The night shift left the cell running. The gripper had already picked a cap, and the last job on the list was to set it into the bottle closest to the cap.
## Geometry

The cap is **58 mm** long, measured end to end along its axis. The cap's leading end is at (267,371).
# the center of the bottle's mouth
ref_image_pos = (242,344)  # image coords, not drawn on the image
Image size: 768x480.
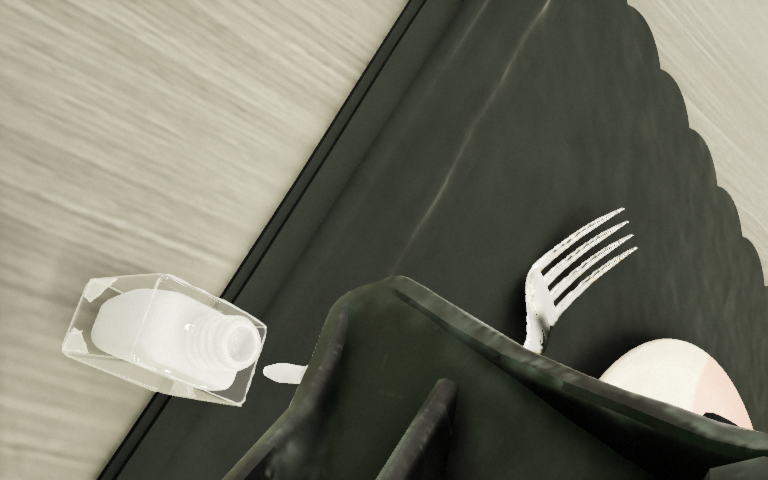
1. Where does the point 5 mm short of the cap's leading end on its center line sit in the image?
(284,373)
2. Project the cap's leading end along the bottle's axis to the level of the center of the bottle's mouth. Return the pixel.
(221,367)
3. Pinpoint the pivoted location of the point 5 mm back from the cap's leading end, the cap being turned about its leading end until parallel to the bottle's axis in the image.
(284,372)
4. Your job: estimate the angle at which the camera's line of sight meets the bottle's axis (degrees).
38°
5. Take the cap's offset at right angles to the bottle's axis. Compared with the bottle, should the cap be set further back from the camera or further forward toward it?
Further back
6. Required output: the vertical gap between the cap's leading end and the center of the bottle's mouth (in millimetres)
15 mm
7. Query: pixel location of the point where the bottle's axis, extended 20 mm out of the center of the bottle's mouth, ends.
(306,347)
